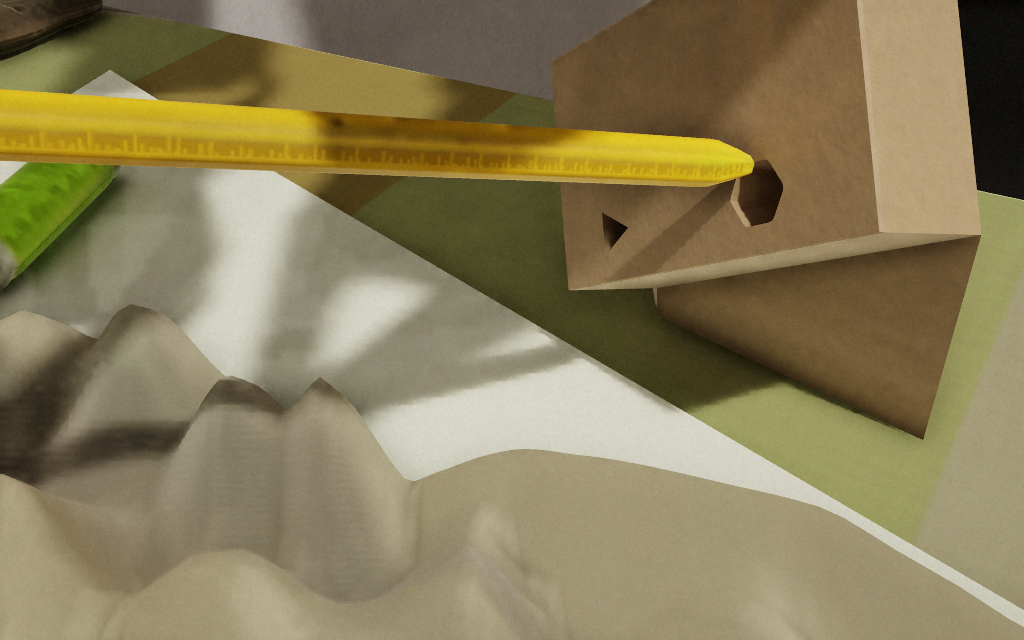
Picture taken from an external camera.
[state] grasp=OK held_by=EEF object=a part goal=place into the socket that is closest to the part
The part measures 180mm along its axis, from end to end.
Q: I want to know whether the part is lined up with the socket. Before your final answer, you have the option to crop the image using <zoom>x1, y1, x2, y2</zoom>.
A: <zoom>600, 40, 840, 280</zoom>
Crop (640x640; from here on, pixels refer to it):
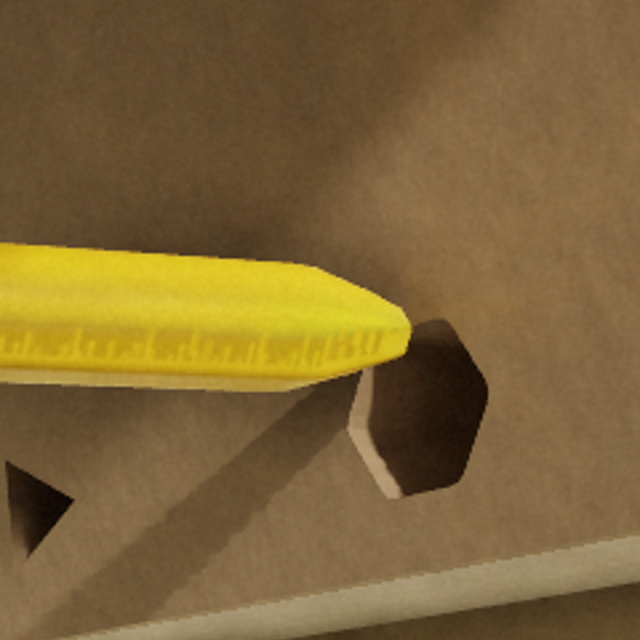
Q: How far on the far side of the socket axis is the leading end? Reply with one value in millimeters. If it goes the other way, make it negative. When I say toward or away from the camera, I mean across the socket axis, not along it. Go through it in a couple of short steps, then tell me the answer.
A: Leading end at (397, 334), socket at (415, 409)
Gap along the axis ≈ 0.9 mm
Pushed straight in, it lands at (407, 335)
Its miss has a component of 17.9 px to the far side
Scale that way ≈ 12.54 px/mm
Offset = 17.9 / 12.54 = 1.4 mm
=> 1.4
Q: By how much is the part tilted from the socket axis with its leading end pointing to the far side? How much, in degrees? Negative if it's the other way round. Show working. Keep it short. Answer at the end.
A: If it were straight, the part would be seen about 42° from end-on
It's seen about 48° from end-on
Its rear end leans 48 - 42 = 6° to the far side, so its leading end points to the near side
=> -6
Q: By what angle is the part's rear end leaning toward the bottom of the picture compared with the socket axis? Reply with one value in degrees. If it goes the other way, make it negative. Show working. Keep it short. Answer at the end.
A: Leading end at (397, 334)
20 mm back along its center line: (130, 320)
If it were straight, that would be at (153, 314)
The difference has a component of 7.6 px toward the bottom of the picture
At about 17.85 px/mm, that's 7.6 / 17.85 = 0.4 mm
Its rear end leans asin(0.4 / 20) = 1° that way, so its leading end points toward the top of the picture
=> 1
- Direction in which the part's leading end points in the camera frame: [0.90, -0.04, 0.44]
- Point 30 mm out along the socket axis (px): (37, 387)
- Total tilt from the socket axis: 6 degrees
